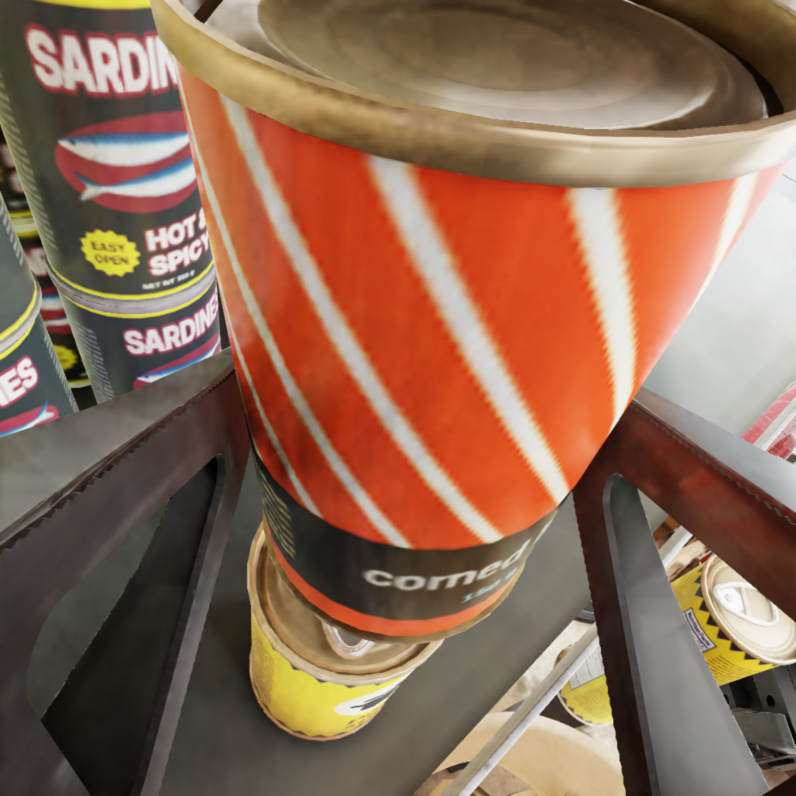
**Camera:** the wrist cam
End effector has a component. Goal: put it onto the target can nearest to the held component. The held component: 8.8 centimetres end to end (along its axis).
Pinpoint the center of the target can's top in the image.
(359, 564)
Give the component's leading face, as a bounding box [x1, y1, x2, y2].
[264, 404, 528, 644]
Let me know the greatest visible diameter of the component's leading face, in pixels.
266
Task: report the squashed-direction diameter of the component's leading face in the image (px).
239
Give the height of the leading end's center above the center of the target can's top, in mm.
32.8
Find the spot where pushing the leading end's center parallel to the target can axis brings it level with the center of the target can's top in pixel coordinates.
(372, 568)
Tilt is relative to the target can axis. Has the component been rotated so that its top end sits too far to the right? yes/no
no
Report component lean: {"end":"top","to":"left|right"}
{"end":"top","to":"left"}
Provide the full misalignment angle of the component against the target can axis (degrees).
6
